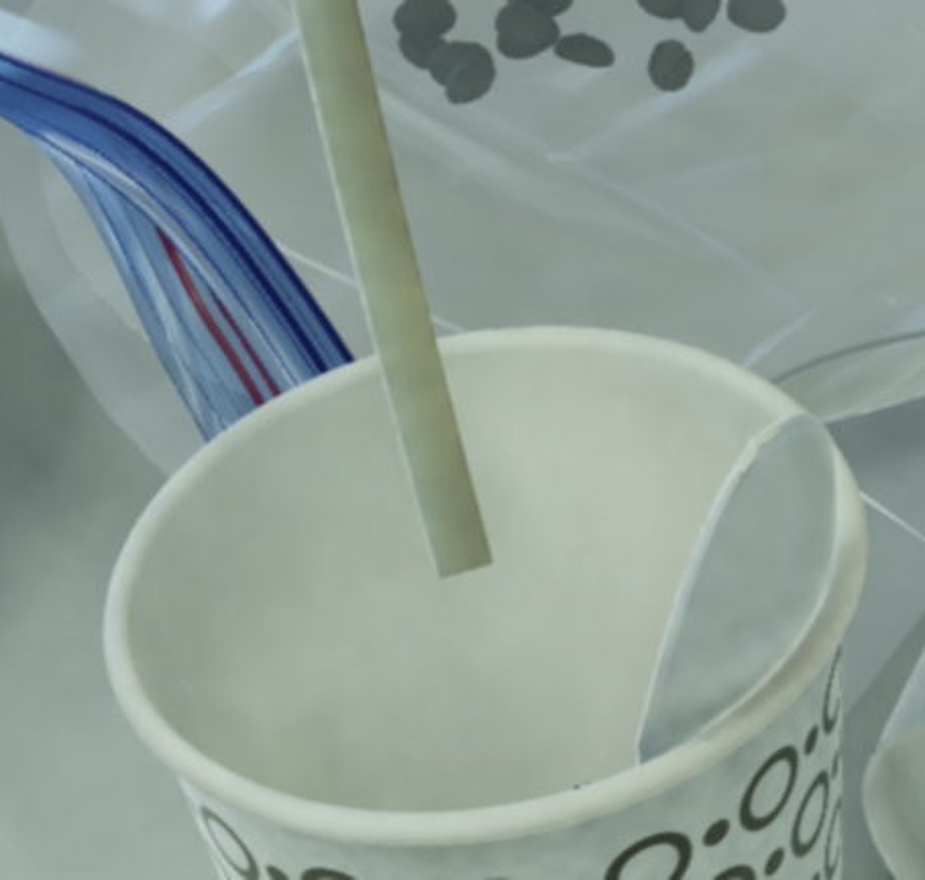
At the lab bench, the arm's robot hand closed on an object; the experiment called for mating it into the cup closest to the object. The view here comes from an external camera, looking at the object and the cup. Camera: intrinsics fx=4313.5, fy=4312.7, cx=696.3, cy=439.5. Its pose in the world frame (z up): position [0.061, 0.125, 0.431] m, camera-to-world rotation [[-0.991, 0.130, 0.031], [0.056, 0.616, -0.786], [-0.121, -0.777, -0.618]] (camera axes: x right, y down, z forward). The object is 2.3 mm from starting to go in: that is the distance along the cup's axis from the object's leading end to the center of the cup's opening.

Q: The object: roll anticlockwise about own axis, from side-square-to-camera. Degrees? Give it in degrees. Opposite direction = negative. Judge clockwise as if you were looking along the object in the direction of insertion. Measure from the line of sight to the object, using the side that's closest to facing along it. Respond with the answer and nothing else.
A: 7

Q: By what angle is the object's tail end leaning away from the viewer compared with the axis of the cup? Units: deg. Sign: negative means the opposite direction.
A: -1
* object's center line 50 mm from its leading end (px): (388, 215)
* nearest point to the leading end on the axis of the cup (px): (477, 545)

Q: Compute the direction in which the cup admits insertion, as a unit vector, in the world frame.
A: [0.00, 0.00, -1.00]
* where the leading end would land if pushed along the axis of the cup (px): (465, 578)
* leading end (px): (462, 562)

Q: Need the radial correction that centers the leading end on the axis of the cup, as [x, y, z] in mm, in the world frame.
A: [-1.8, -2.8, 0.0]

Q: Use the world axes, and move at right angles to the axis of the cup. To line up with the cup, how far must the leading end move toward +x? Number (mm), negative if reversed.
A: -1.8
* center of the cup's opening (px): (480, 560)

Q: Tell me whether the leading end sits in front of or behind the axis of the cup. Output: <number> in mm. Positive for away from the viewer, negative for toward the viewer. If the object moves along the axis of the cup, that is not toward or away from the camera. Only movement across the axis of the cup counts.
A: -2.6

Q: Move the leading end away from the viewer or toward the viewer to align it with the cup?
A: away

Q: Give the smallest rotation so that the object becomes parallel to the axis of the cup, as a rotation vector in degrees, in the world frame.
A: [1, 0, 0]
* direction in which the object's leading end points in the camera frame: [0.12, 0.76, 0.63]

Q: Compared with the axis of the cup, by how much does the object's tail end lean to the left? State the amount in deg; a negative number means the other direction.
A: 0
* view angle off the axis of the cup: 51 degrees
